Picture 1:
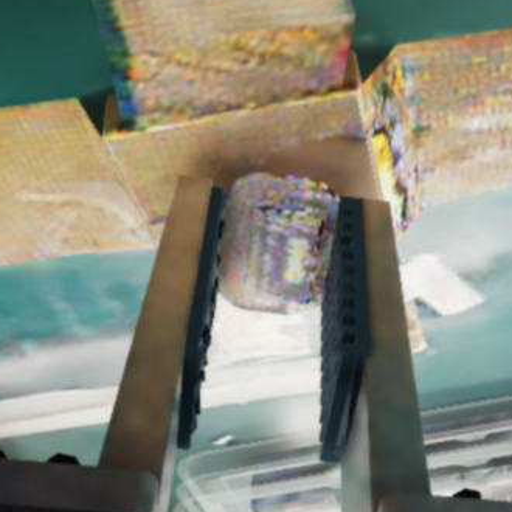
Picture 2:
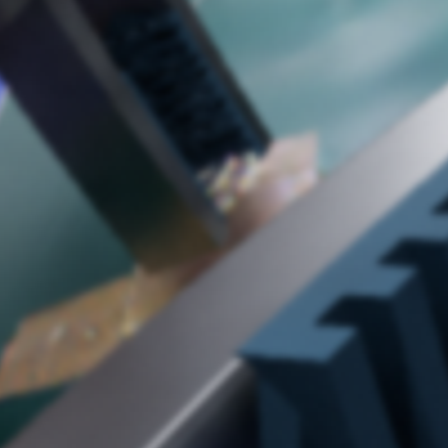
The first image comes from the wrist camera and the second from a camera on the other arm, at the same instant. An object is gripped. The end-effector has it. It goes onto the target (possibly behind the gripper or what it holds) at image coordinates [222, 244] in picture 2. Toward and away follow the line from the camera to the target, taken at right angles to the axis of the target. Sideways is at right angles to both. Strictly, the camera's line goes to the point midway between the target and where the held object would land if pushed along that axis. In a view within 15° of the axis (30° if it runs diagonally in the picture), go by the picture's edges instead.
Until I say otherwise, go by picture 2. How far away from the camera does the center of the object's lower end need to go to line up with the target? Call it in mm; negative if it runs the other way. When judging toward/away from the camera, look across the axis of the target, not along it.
-2.3

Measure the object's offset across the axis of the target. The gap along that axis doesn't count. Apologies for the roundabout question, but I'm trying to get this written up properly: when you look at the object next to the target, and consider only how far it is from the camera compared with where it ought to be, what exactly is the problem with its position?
It's too far from the camera

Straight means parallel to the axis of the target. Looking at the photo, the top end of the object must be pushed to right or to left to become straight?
right

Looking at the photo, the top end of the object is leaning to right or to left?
left

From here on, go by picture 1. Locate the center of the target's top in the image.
(263, 207)

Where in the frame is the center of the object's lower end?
(278, 245)

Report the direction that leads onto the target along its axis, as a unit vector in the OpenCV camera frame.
[-0.10, -0.77, 0.63]

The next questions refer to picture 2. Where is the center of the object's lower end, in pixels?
(207, 201)

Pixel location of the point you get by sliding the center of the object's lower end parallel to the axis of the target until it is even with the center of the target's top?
(223, 238)

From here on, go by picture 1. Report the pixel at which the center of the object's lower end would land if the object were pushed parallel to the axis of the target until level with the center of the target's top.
(276, 205)
